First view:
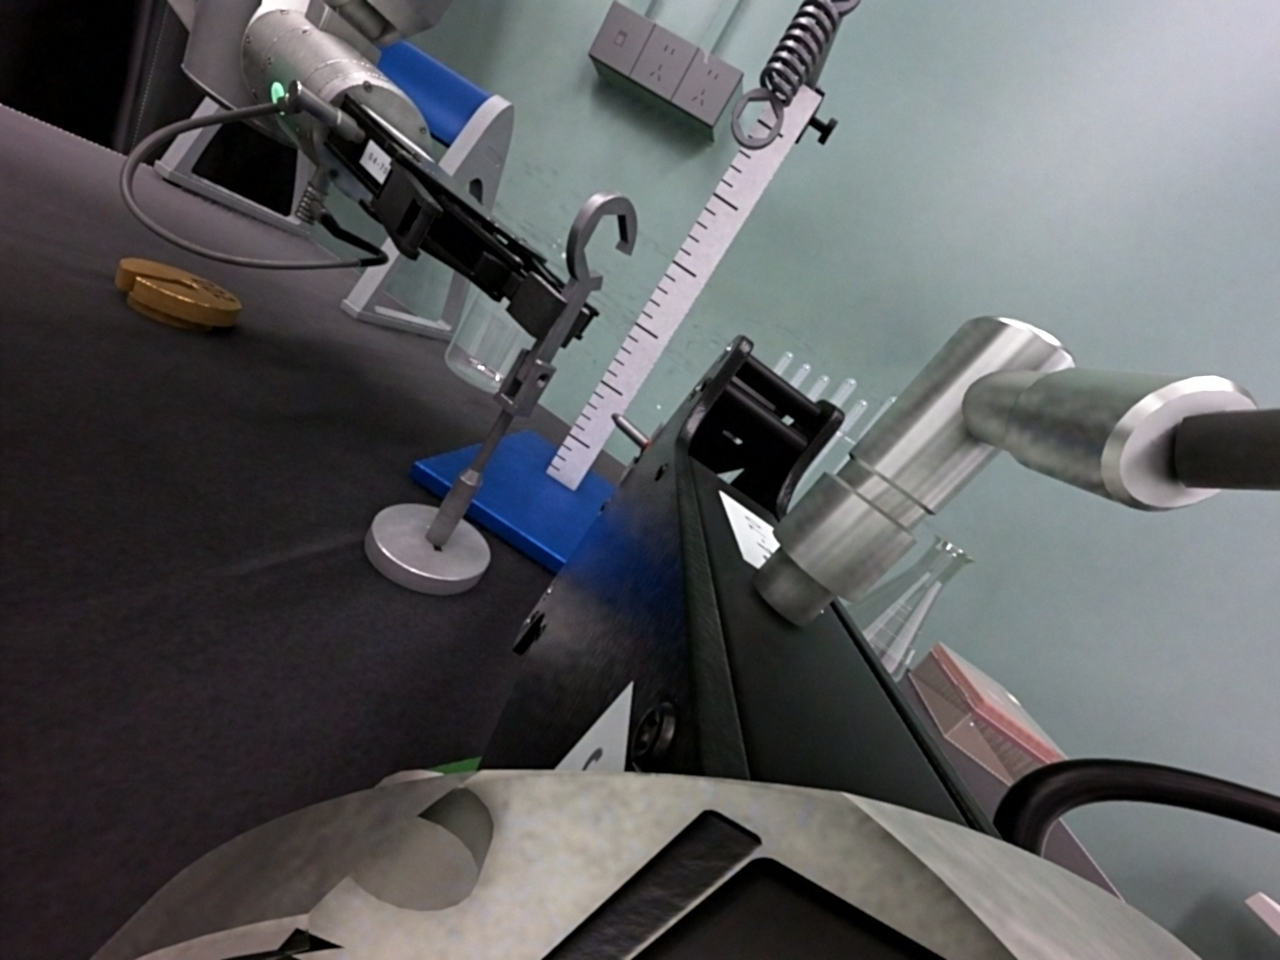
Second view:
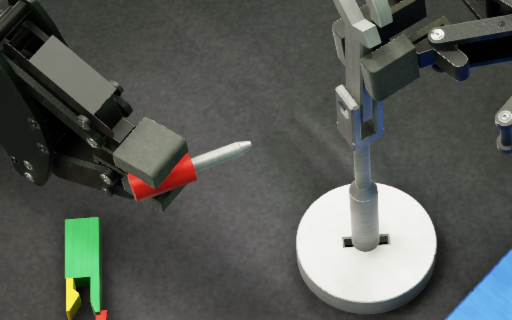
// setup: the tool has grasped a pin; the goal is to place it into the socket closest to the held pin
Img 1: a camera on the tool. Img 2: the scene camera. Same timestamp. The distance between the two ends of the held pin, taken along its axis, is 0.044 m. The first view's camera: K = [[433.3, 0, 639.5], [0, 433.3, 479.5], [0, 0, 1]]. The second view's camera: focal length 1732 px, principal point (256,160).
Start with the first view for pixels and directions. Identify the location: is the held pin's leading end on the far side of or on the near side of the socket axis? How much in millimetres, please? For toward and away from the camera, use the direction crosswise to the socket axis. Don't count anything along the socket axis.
Near side, 1.6 mm
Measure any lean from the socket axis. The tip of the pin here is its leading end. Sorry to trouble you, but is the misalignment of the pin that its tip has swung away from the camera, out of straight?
Yes
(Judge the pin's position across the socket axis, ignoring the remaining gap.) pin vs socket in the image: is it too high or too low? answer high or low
high
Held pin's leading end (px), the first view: (613,415)
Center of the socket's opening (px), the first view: (542,380)
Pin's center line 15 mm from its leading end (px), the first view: (637,437)
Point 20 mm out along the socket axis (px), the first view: (574,406)
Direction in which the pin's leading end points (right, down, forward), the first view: [-0.65, -0.63, 0.42]
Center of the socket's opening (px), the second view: (343,109)
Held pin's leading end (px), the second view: (251,144)
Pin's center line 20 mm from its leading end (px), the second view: (196,164)
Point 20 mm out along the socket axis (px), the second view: (294,134)
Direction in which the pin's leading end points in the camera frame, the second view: [0.93, -0.34, 0.12]
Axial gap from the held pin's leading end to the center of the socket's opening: 36.7 mm
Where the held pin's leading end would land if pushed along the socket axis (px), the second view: (343,97)
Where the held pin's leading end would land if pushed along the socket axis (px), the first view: (551,364)
